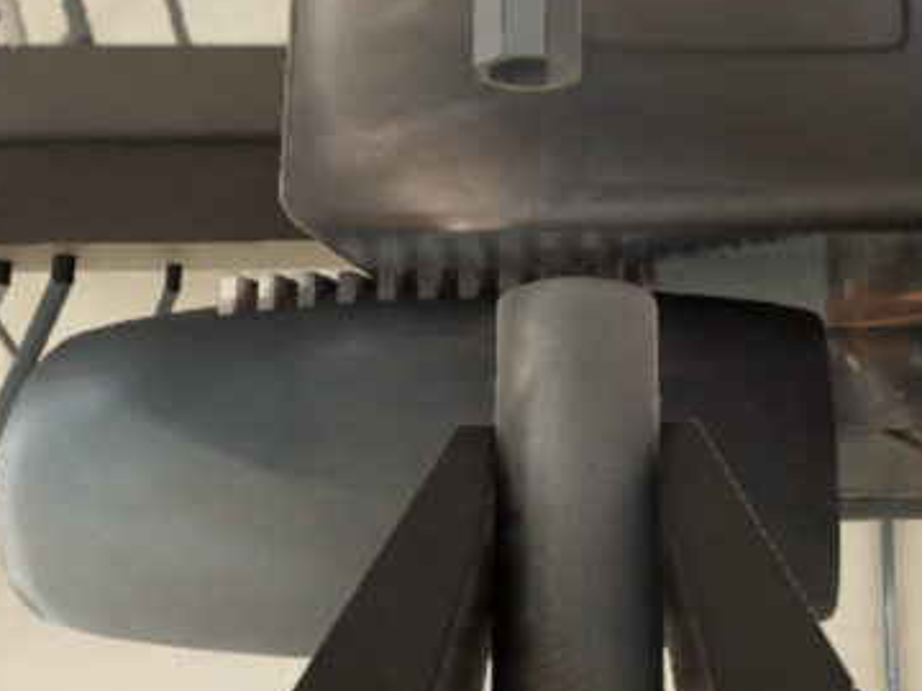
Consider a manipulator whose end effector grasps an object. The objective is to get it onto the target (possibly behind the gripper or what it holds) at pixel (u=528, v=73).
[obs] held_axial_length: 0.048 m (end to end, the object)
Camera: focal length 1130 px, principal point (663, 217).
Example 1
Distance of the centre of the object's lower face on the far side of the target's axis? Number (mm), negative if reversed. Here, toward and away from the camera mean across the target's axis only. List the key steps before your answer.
Leading end at (577, 306), target at (528, 73)
Gap along the axis ≈ 27.4 mm
Pushed straight on, it lands at (577, 66)
Its miss has a component of 8.1 px towards the camera
Scale that way ≈ 2.93 px/mm
Offset = 8.1 / 2.93 = 2.8 mm
Answer: -2.8

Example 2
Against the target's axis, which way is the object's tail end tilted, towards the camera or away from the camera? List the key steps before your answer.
If it were straight, the object would be seen about 82° from end-on
It's seen about 70° from end-on
Its tail end leans 82 - 70 = 12° towards the camera, so its leading end points away from the camera
Answer: Towards

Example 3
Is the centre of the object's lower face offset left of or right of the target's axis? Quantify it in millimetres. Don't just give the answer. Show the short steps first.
Leading end at (577, 306), target at (528, 73)
Gap along the axis ≈ 27.4 mm
Pushed straight on, it lands at (577, 66)
Its miss has a component of 48.8 px right
Scale that way ≈ 8.78 px/mm
Offset = 48.8 / 8.78 = 5.6 mm
Answer: 5.6 mm right
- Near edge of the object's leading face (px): (579, 276)
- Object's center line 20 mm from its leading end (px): (577, 492)
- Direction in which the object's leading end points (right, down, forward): [-0.03, -0.91, 0.42]
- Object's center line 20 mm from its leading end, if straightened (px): (578, 495)
